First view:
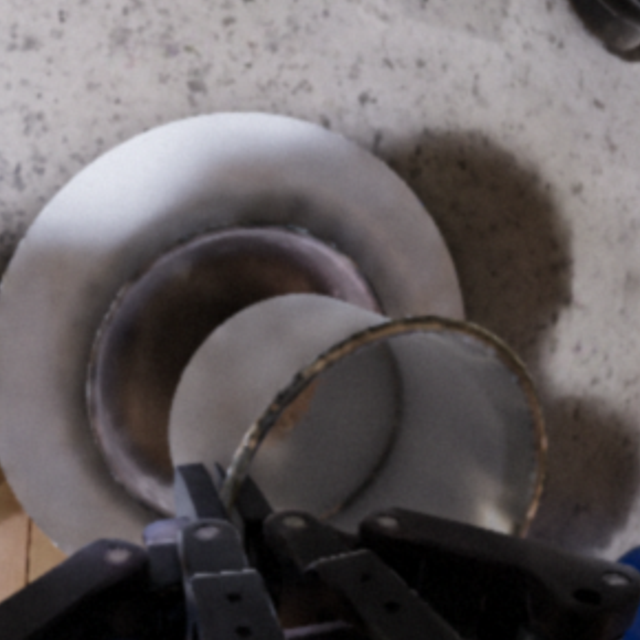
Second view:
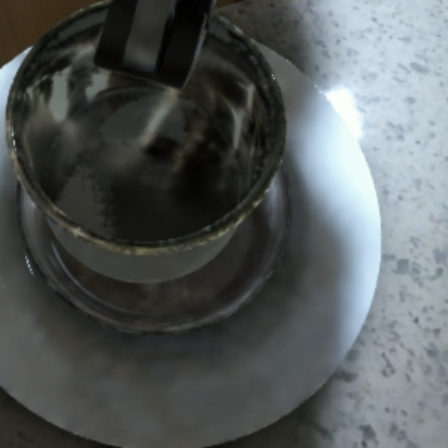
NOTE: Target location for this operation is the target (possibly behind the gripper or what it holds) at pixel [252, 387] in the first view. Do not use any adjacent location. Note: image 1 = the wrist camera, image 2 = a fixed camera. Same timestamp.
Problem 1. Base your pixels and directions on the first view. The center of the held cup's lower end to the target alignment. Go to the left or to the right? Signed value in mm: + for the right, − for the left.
-5.3

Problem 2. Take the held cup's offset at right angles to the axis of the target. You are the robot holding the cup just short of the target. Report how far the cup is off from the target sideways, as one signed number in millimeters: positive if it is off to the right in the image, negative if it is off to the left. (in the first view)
+5.3 mm

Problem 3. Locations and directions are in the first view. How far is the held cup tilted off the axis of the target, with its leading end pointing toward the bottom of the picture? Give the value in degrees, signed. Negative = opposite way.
0

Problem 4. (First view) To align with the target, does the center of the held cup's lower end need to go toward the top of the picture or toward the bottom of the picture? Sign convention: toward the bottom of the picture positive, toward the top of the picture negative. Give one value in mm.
-3.7

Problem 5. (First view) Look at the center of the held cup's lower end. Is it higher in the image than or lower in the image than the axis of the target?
lower
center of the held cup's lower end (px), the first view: (291, 420)
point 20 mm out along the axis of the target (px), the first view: (268, 401)
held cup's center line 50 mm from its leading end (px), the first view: (353, 472)
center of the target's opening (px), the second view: (150, 194)
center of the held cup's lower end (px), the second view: (141, 181)
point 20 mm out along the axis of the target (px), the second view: (151, 181)
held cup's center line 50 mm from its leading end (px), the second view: (141, 143)
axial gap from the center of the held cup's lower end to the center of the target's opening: 32.0 mm
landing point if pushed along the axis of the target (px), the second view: (140, 202)
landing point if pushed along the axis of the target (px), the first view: (264, 396)

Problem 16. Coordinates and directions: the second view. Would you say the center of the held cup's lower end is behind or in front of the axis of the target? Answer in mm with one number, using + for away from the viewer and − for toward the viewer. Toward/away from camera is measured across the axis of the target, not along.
-4.1
